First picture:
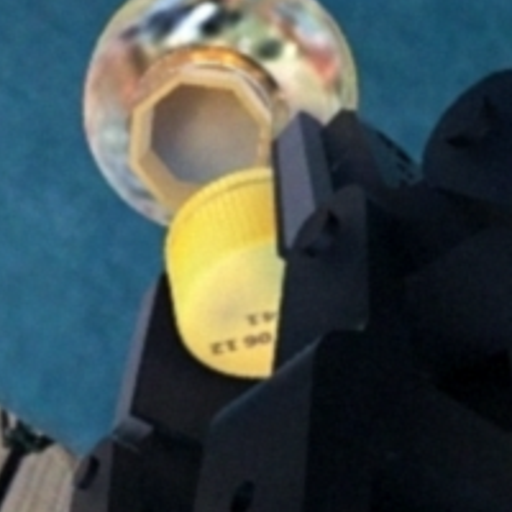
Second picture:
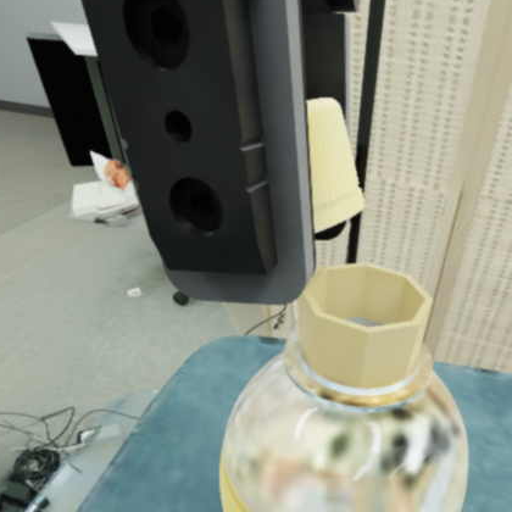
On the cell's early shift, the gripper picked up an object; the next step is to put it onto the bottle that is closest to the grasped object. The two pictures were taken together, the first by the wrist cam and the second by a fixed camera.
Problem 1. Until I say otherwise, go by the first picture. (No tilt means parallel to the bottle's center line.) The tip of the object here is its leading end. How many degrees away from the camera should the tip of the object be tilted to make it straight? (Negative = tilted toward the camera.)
16°
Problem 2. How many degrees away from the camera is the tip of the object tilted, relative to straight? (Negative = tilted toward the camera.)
-16°
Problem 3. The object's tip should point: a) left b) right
b
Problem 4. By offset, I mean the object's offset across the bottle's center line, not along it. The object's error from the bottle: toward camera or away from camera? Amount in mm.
Away from camera, 12.5 mm.
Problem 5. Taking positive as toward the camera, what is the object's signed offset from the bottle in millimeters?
-12.5 mm
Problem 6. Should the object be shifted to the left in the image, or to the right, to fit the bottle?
It should be shifted to the left.
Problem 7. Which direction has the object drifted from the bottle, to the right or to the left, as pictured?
It has drifted to the right.
